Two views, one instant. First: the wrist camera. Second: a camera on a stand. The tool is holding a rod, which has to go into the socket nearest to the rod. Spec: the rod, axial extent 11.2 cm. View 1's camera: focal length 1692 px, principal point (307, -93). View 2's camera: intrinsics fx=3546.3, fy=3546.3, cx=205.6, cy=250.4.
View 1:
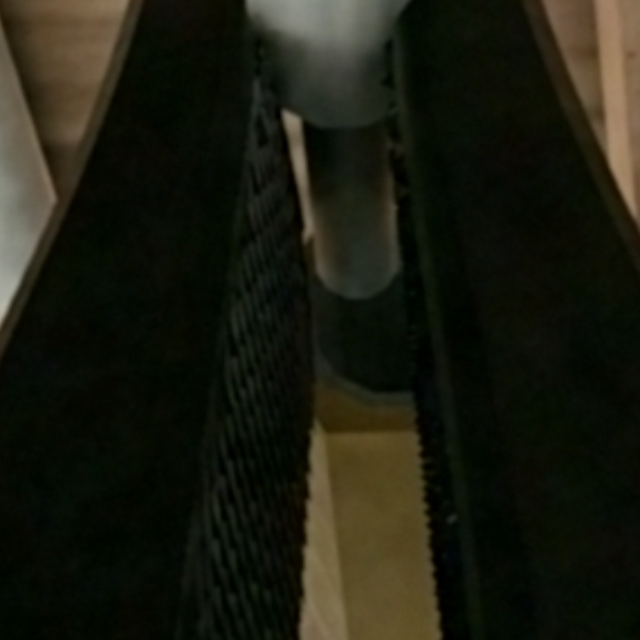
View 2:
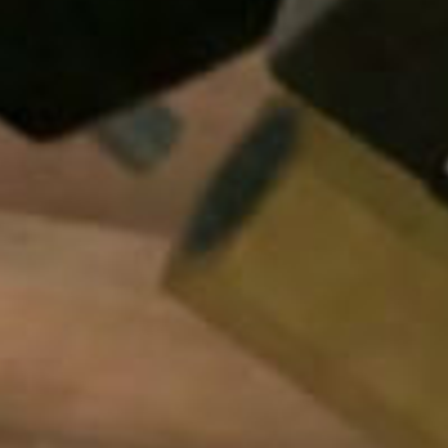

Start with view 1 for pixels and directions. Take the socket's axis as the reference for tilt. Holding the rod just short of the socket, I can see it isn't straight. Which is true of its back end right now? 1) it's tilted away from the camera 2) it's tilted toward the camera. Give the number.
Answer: 2
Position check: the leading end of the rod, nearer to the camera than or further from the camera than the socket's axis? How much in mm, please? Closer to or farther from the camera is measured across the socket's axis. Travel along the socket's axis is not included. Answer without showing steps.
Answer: 0.2 mm further
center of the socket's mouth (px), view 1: (394, 317)
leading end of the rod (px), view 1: (357, 263)
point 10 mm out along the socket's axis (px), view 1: (390, 225)
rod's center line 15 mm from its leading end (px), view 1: (347, 132)
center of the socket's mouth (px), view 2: (241, 181)
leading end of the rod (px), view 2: (158, 148)
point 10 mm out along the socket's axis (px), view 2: (116, 90)
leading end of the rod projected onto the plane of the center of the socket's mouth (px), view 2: (233, 203)
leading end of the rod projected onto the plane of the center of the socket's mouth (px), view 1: (361, 317)
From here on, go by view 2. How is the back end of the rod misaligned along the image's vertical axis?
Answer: Tilted up
